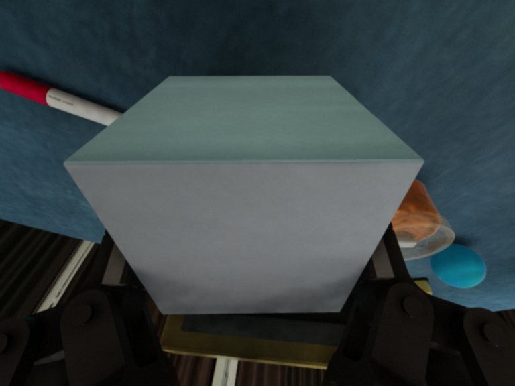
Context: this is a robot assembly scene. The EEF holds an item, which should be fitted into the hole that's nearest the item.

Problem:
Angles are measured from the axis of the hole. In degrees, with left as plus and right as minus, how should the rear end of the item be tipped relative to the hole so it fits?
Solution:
-2°

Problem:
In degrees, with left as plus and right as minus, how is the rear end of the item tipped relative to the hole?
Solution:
+2°

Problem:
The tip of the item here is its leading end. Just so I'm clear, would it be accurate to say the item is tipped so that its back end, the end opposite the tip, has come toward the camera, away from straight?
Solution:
No

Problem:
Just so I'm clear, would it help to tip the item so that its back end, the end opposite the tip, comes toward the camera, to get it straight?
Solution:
Yes

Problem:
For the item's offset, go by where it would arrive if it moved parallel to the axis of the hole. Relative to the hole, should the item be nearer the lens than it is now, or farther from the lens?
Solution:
Farther

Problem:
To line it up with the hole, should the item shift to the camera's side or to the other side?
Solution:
the other side

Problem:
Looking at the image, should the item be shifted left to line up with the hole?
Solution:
No

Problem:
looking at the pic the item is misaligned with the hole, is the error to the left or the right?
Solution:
to the left

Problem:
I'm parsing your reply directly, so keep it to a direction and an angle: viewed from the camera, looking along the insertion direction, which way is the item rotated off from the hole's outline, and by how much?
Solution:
counterclockwise 5°
